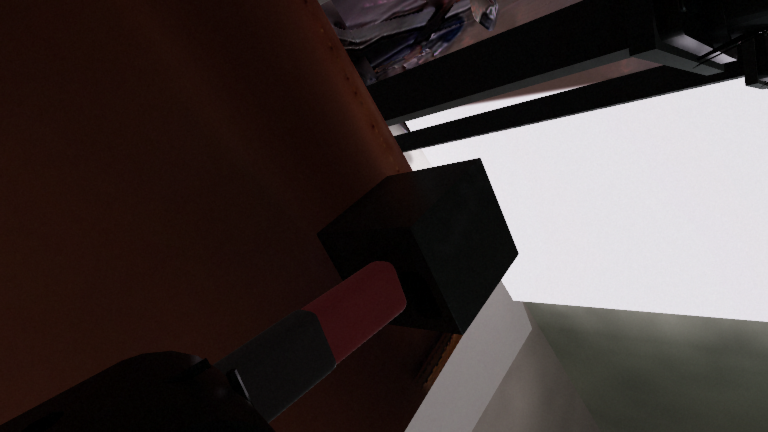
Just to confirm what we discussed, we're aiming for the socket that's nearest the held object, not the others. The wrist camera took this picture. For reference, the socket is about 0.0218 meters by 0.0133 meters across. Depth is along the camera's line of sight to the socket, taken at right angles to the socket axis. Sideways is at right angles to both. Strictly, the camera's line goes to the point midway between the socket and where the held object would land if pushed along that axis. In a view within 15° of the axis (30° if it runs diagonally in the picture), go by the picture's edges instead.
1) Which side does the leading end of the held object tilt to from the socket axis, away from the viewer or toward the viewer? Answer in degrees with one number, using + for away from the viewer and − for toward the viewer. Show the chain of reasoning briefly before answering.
If it were straight, the held object would be seen about 57° from end-on
It's seen about 55° from end-on
Its back end leans 57 - 55 = 2° toward the viewer, so its leading end points away from the viewer
Answer: 2
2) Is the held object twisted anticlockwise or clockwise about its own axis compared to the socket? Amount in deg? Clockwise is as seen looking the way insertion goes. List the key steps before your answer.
Across its leading end, its midline runs from (385,259) to (401,302)
Matched to the socket, that would run from (385,259) to (401,302)
So it's rolled about 0°
Answer: 0°
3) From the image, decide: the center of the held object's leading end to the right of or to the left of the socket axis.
Left
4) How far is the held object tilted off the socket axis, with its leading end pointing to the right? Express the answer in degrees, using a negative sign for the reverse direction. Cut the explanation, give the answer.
8
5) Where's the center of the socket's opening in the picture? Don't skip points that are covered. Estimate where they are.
(420,295)
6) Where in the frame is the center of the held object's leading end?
(393,281)
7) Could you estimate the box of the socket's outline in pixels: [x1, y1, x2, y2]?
[398, 271, 442, 319]
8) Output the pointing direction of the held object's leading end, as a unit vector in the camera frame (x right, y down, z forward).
[0.67, -0.41, 0.62]
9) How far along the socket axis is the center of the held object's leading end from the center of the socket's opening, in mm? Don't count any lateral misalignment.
2.9 mm
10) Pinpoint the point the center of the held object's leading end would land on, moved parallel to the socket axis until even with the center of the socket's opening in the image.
(398,276)
